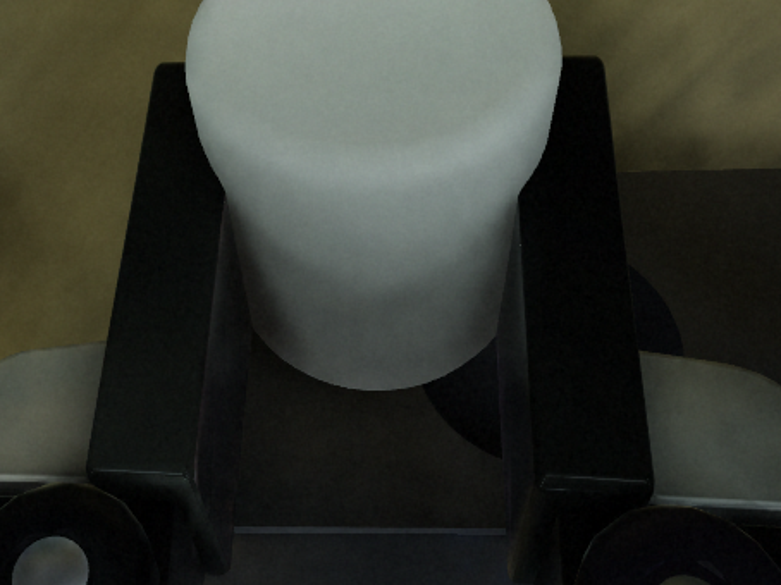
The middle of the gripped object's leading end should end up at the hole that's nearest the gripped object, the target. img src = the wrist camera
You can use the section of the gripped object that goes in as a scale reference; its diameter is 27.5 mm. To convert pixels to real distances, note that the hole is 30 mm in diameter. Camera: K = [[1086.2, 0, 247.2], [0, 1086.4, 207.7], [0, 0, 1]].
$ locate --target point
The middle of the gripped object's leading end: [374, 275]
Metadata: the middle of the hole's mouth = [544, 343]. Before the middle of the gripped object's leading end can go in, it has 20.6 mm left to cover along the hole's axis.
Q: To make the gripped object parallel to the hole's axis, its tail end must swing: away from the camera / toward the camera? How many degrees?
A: 2° toward
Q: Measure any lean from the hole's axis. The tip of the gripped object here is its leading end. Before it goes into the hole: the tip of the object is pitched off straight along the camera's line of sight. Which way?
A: Toward the lens
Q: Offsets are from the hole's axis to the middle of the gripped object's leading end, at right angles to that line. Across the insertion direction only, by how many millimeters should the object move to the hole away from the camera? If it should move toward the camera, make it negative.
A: +7.6 mm
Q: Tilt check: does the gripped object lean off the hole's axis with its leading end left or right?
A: Right
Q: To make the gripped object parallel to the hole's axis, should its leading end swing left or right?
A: Left
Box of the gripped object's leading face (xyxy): [238, 171, 514, 397]
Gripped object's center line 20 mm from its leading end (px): [371, 137]
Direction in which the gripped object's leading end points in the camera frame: [0.10, 0.61, 0.78]
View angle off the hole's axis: 30°
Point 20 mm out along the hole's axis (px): [573, 245]
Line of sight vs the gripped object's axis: 34°
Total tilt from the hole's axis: 3°
